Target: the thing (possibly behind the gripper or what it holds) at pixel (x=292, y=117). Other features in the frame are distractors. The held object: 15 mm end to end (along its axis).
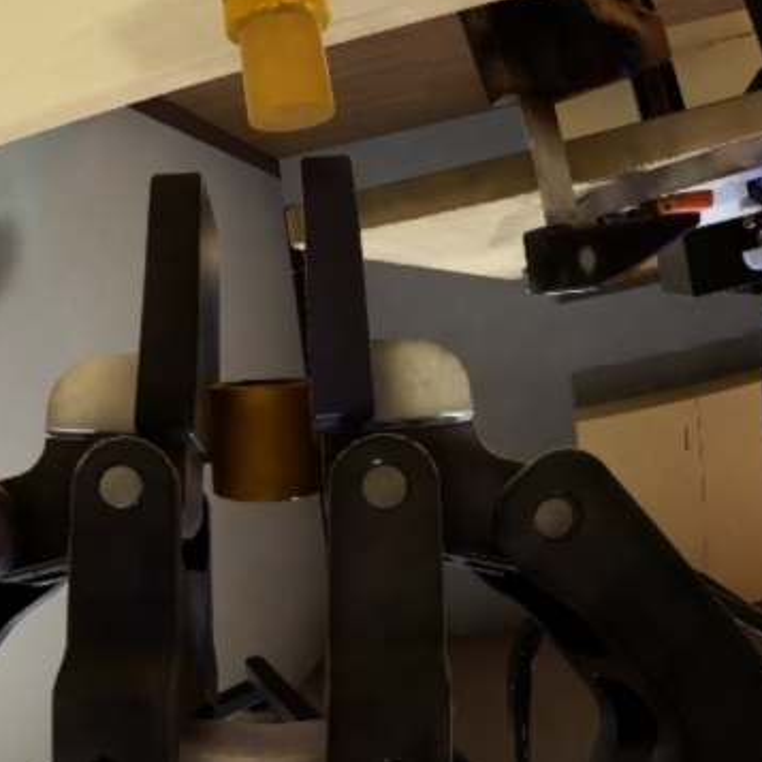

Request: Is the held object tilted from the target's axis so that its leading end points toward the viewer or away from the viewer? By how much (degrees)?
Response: 0°

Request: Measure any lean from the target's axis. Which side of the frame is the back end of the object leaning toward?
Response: Left

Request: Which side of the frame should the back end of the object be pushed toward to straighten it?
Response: Right

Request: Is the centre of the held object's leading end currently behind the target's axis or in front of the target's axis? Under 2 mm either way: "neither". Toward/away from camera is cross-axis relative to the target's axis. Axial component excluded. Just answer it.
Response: behind

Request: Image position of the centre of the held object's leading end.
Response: [263, 382]

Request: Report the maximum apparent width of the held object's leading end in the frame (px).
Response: 112 px

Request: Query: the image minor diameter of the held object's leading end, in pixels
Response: 7 px

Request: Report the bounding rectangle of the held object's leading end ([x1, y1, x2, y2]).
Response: [208, 377, 320, 387]

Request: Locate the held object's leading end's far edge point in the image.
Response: [265, 378]

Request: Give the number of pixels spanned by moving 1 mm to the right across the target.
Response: 7.5

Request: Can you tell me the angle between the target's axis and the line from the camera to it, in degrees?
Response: 72°

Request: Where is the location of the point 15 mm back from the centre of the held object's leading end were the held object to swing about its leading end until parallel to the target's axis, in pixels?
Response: [276, 487]

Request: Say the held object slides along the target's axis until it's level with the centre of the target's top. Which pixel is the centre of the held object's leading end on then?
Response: [235, 142]
